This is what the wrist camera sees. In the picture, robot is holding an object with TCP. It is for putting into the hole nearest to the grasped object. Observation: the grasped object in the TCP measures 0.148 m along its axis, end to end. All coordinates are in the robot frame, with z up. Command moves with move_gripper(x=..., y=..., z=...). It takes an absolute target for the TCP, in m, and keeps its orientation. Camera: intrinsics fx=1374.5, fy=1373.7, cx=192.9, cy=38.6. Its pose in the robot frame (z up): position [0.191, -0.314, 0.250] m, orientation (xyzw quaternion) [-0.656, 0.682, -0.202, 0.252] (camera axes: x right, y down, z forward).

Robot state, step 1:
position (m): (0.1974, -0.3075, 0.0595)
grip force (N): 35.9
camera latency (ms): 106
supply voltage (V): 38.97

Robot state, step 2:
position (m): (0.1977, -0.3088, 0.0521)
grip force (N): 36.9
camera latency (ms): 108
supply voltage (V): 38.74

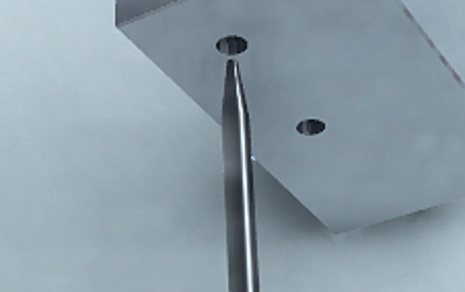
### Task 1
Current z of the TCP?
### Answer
0.0521 m
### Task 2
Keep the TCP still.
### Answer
move_gripper(x=0.1977, y=-0.3088, z=0.0521)
